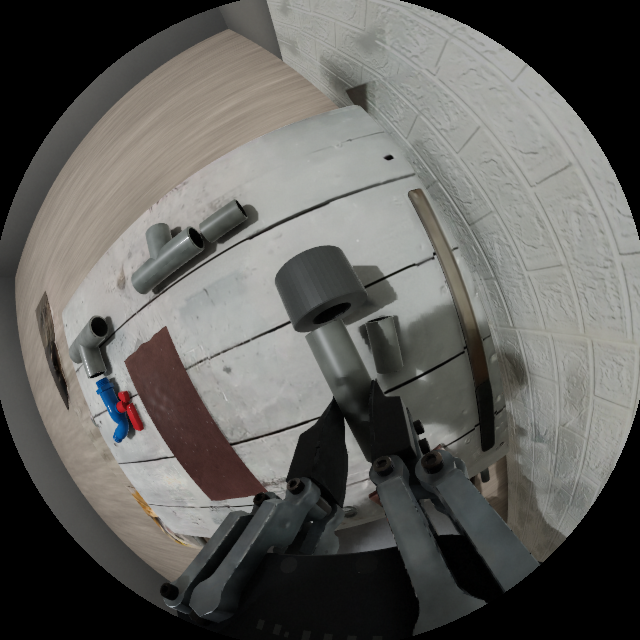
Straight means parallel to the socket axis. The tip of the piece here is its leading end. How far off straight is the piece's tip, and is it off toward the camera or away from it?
7°, toward the camera
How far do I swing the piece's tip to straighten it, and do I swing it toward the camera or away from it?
7°, away from the camera
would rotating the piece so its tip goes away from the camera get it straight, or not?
yes
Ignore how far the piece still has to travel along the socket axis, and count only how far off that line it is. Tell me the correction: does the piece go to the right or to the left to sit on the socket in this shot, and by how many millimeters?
To the right, 8 millimeters
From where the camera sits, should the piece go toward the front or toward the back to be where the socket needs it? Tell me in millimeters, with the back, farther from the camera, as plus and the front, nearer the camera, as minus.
+4 mm
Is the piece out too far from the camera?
No
